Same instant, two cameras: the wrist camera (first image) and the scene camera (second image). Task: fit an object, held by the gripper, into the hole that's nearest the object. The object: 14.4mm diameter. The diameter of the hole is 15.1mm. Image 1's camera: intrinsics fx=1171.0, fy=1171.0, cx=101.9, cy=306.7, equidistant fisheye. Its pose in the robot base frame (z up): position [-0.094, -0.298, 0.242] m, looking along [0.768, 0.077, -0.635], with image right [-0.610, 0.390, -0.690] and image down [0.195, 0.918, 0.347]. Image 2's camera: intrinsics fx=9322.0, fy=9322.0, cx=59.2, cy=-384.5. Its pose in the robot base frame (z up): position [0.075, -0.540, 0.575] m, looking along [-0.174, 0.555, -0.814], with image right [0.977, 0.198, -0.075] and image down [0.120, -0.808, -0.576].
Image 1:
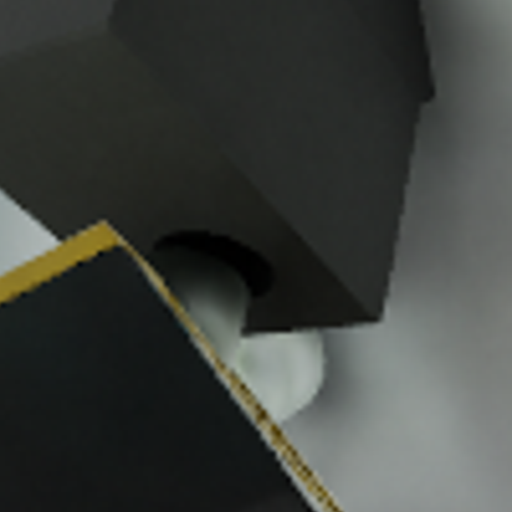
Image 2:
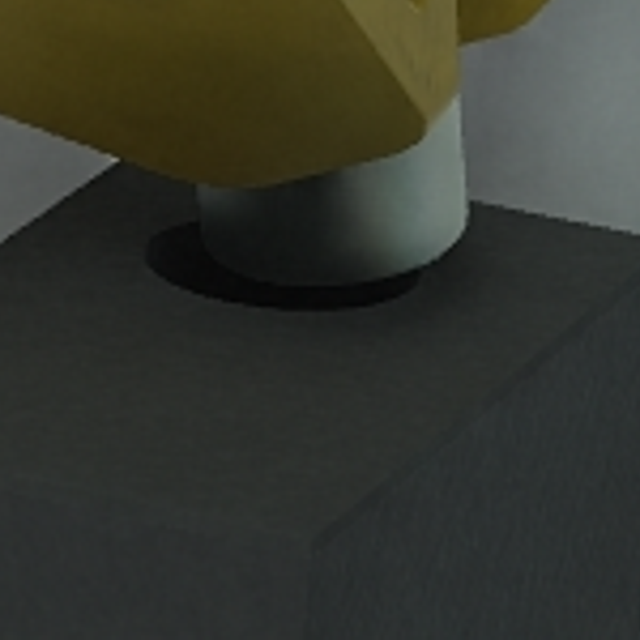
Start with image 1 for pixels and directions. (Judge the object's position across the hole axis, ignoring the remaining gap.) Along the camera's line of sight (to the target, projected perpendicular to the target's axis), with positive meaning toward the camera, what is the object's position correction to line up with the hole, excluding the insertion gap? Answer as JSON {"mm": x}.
{"mm": 2.2}
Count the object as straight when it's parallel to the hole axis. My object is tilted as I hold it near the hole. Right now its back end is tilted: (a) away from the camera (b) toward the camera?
b
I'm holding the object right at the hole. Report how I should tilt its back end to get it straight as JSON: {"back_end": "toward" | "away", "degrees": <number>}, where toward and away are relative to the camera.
{"back_end": "away", "degrees": 10.3}
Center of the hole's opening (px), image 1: (212, 266)
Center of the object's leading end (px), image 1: (191, 285)
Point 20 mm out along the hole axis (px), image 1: (170, 418)
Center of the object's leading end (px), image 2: (335, 236)
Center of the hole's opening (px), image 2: (281, 262)
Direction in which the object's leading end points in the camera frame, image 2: [0.09, 0.94, 0.34]
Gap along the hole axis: 2.0 mm
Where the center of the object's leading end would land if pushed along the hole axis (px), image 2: (332, 271)
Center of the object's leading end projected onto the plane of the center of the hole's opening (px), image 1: (195, 271)
